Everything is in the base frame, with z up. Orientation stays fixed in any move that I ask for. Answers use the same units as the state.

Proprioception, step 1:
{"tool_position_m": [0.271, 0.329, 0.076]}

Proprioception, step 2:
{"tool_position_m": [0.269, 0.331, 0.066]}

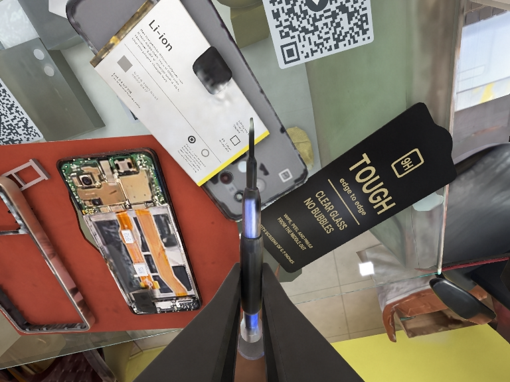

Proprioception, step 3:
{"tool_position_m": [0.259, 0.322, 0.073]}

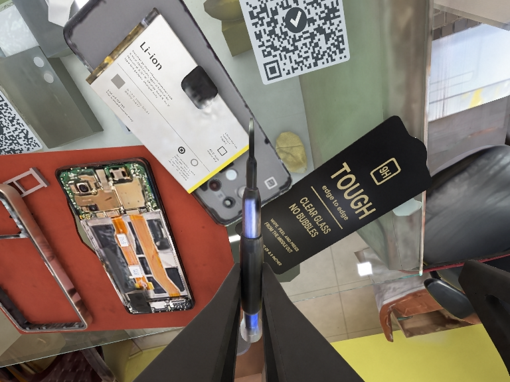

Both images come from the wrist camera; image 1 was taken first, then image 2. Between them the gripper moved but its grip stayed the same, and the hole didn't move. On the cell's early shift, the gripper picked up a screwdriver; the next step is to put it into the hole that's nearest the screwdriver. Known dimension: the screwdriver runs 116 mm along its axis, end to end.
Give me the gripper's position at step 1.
[0.271, 0.329, 0.076]

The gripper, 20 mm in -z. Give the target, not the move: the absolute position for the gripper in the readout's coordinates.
[0.259, 0.322, 0.053]
